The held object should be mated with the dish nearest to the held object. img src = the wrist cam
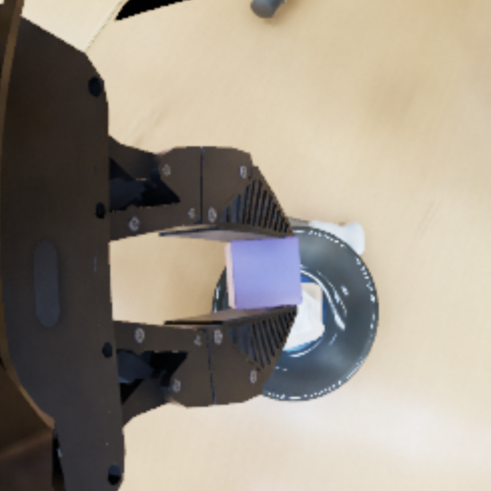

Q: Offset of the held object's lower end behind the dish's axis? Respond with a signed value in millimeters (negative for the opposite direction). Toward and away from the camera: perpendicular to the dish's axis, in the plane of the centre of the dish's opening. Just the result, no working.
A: -31.1

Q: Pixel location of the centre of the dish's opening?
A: [300, 315]

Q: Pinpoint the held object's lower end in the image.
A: [257, 273]

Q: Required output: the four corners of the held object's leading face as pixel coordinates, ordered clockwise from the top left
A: [224, 245], [285, 241], [289, 301], [229, 306]

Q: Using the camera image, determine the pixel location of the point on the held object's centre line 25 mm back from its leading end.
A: [265, 273]

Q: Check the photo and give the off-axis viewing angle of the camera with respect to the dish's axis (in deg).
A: 19°

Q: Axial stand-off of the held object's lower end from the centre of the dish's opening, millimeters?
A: Hard to tell from this far: probably 15 to 42 mm. A closer look would help.

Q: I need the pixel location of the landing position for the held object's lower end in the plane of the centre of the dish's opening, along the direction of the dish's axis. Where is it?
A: [248, 274]
